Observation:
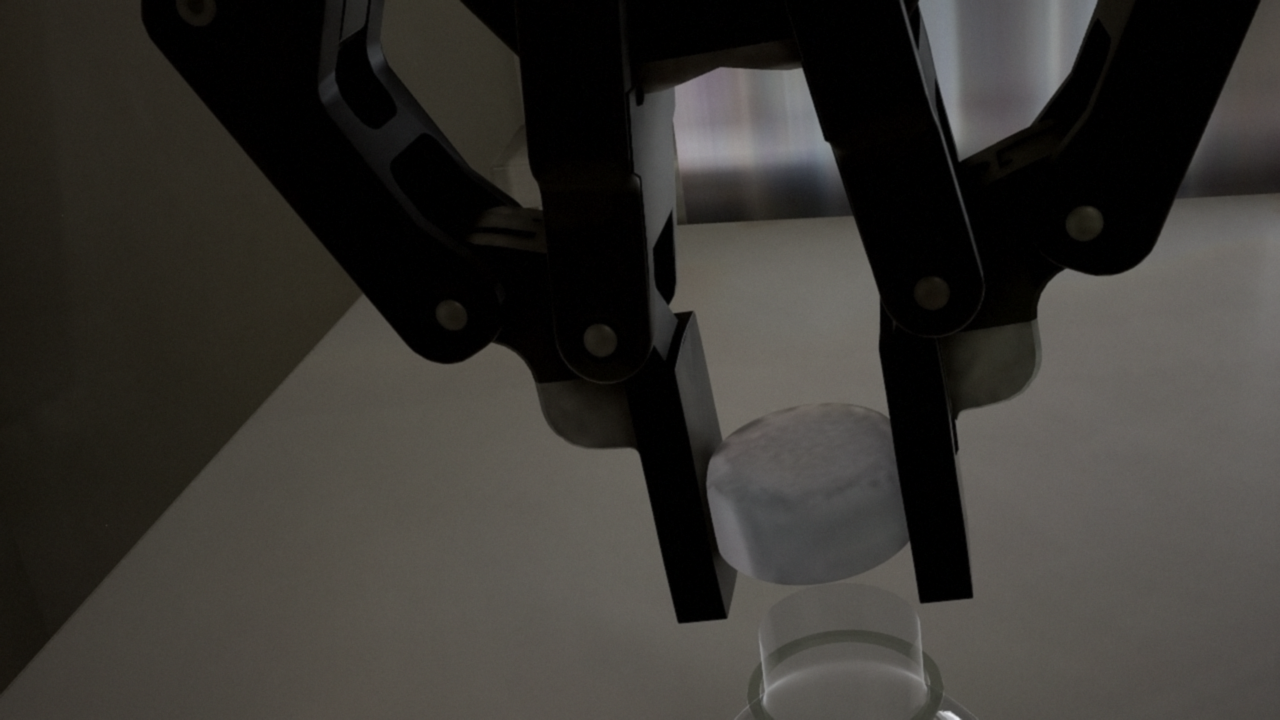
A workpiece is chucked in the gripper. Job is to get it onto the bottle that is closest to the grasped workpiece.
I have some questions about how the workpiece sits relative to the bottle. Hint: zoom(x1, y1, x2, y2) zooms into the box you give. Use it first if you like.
zoom(680, 370, 1030, 720)
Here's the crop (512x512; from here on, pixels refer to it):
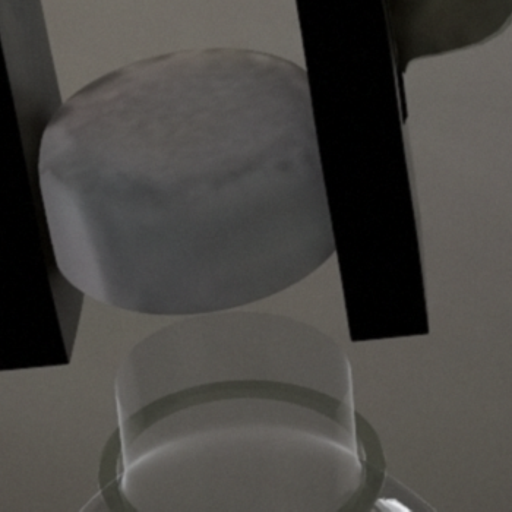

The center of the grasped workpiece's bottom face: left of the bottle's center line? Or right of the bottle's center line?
Left

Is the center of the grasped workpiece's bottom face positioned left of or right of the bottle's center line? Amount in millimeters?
Left, 1.4 mm

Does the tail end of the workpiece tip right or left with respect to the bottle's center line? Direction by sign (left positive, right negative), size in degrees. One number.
5.3

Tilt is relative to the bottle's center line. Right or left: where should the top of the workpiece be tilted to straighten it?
right

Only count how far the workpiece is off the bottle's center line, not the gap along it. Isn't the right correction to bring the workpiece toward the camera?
Yes

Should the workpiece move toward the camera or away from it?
toward

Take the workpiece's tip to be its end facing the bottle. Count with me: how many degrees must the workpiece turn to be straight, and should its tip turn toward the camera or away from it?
2.9 degrees, toward the camera.
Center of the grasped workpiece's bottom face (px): [203, 224]
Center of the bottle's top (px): [232, 376]
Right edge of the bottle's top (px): [352, 368]
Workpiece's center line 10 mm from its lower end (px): [184, 134]
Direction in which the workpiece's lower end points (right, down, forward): [0.22, 0.87, 0.45]
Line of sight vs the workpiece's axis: 56.1°
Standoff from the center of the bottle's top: 16.0 mm
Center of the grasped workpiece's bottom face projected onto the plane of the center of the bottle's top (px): [216, 367]
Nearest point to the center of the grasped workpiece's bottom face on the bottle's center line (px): [218, 232]
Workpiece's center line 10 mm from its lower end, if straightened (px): [194, 130]
